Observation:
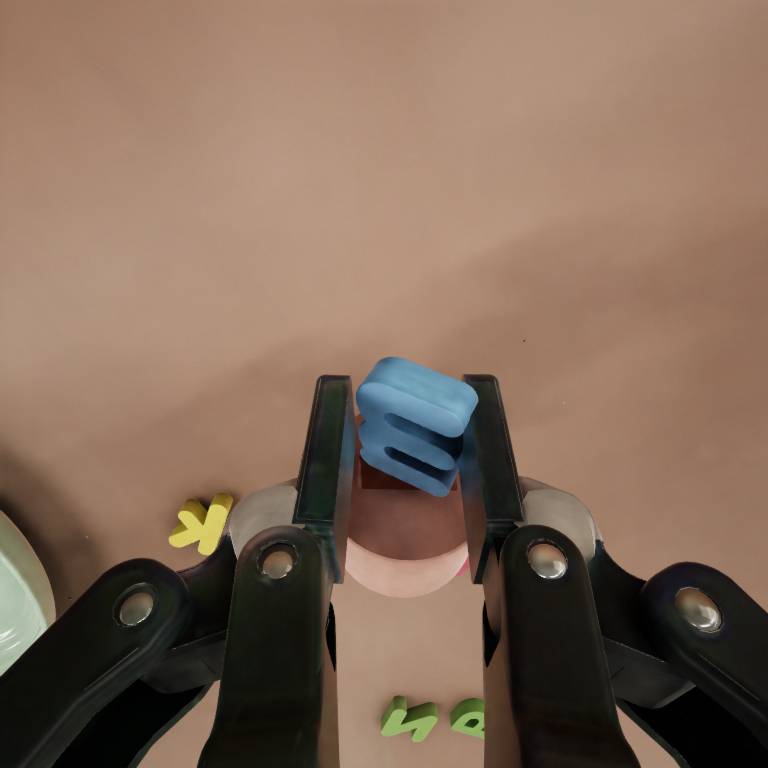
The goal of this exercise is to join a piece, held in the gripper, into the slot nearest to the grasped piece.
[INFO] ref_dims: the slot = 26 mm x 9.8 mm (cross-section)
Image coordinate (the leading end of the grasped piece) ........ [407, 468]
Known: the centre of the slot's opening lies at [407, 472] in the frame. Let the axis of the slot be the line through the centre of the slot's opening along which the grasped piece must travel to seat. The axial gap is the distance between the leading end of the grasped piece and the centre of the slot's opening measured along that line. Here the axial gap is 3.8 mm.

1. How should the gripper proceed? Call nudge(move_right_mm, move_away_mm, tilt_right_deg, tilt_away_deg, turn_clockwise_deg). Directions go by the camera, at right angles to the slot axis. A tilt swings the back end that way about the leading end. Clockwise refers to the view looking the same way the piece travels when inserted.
nudge(-0.1, 0.6, 0, -1, -27)
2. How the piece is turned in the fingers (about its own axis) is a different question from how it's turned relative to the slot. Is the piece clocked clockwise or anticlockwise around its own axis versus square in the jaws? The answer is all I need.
clockwise
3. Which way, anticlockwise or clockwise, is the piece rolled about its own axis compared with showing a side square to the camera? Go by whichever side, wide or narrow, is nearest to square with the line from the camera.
clockwise
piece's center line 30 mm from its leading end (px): [415, 400]
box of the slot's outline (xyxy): [357, 455, 457, 490]
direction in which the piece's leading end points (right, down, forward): [-0.01, 0.61, 0.79]
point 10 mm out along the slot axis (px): [409, 454]
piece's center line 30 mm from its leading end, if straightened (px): [415, 401]
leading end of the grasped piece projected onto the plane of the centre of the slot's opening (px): [407, 474]
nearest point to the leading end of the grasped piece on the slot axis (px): [407, 465]
